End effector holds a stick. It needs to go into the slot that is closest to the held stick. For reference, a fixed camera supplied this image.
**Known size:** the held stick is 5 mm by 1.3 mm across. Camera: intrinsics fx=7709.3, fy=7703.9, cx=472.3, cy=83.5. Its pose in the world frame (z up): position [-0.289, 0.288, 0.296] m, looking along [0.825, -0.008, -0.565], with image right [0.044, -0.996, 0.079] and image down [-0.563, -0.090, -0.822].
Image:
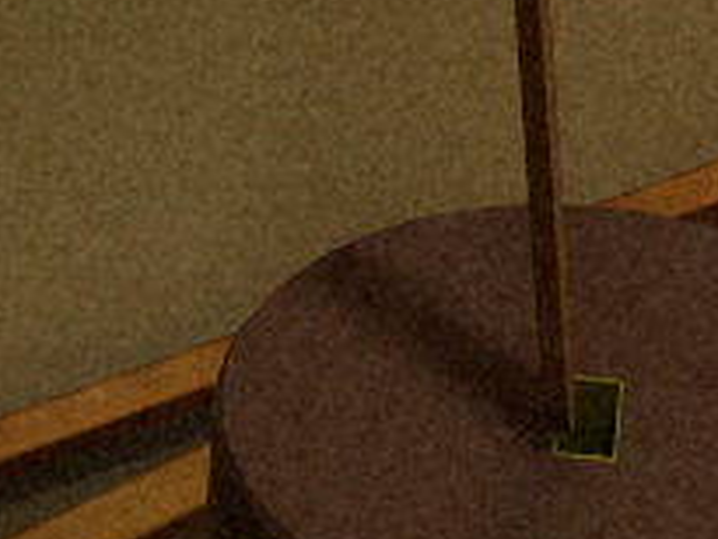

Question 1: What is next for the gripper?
Swing the stick's upper end 8.4° right and 2.3° toward the camera, pivoting on its lower end. Move the stick 1.4 mm right and 1.3 mm away from the camera. Then guide it straight in.

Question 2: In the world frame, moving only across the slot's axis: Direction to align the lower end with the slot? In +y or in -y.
-y

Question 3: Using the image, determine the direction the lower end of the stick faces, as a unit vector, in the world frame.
[-0.04, -0.14, -0.99]

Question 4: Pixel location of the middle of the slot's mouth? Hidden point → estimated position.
(588, 417)

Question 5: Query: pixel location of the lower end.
(561, 424)

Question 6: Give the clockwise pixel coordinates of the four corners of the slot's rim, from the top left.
(564, 377), (620, 383), (613, 458), (556, 452)

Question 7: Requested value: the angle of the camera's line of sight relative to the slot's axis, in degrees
53.2

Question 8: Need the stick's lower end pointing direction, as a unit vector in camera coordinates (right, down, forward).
[0.06, 0.85, 0.52]

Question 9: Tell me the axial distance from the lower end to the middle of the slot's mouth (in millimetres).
0.3

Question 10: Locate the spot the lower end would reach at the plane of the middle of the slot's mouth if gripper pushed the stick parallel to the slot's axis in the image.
(561, 428)
